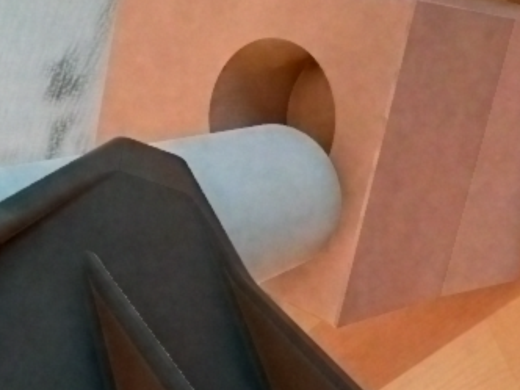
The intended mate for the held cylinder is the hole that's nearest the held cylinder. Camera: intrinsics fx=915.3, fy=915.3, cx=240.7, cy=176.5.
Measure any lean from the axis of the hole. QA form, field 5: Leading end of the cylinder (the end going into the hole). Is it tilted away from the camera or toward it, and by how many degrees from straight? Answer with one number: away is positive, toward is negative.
9.6°
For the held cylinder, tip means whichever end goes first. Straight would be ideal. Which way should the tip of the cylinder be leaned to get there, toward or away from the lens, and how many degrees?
Toward the lens, 9.6°
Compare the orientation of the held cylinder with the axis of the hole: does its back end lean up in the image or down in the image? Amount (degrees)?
4.9 deg down
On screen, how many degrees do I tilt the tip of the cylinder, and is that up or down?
4.9°, down
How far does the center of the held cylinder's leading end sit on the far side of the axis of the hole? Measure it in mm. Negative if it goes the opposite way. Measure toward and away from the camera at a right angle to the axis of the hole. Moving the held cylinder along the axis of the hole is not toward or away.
-3.2
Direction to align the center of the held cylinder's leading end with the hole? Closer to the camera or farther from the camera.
farther
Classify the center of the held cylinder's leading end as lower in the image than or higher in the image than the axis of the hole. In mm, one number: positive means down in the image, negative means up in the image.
15.4
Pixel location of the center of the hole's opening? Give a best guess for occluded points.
(268, 119)
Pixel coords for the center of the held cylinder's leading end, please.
(276, 195)
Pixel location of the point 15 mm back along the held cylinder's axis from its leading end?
(237, 207)
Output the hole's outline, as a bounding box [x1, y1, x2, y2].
[208, 37, 335, 200]
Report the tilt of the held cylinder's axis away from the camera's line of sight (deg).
30.0
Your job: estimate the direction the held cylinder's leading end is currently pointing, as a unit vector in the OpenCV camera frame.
[0.51, -0.13, 0.85]
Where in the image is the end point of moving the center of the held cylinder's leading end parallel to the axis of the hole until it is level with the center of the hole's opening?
(284, 194)
